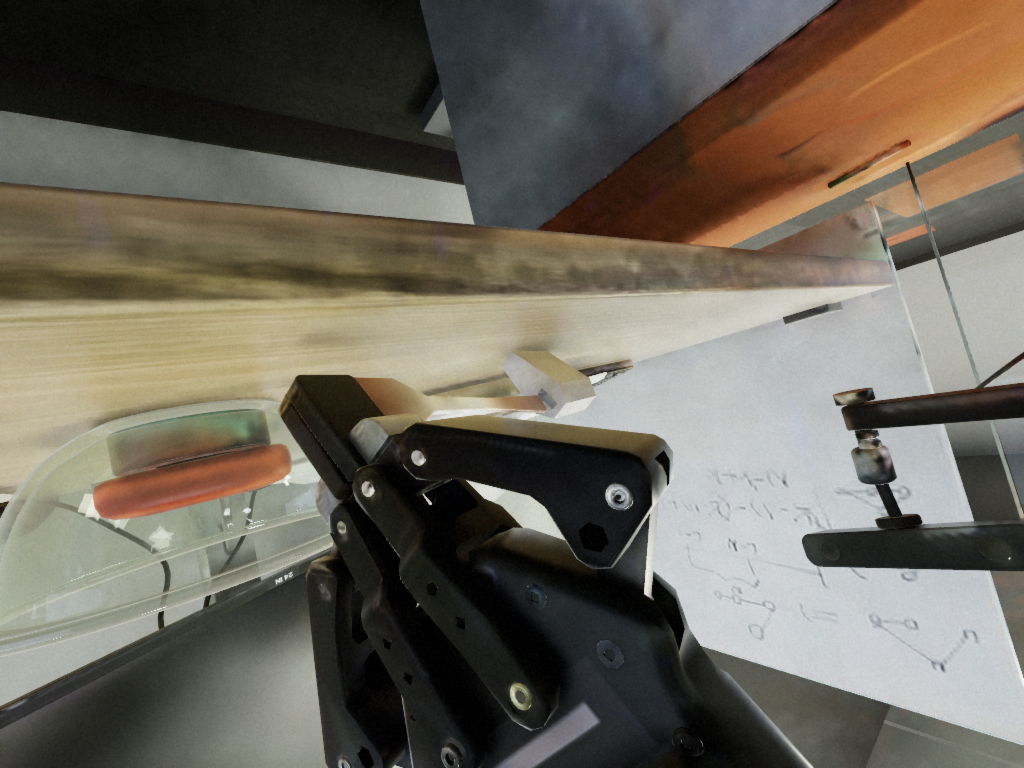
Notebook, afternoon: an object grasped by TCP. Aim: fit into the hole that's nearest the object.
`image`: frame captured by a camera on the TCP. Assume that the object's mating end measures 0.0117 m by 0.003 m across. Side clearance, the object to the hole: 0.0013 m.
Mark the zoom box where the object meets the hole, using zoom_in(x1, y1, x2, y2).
zoom_in(490, 350, 590, 450)
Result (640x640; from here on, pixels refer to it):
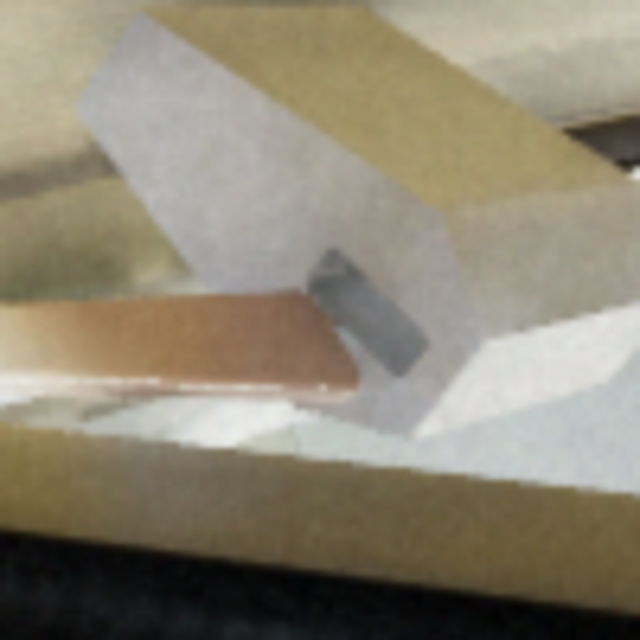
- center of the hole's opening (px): [365, 312]
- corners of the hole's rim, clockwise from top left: [331, 242], [433, 340], [400, 383], [300, 284]
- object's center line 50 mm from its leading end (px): [56, 348]
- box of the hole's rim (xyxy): [300, 242, 433, 383]
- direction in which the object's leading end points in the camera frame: [0.50, 0.04, 0.86]
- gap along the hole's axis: 4.3 mm
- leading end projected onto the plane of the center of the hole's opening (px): [353, 341]
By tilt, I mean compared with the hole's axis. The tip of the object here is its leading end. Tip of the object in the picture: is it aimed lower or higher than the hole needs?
lower
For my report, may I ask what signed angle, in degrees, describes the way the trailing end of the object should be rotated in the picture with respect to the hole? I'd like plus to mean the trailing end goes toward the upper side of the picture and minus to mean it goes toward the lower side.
-5°
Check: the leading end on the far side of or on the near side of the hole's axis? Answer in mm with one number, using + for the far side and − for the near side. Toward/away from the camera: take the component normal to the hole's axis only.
2.0
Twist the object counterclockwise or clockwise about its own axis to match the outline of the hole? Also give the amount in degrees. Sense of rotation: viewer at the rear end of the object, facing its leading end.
counterclockwise, 14 degrees
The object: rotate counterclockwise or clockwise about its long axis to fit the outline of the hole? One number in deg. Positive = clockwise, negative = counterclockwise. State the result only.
-14
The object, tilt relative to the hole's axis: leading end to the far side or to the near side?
far side
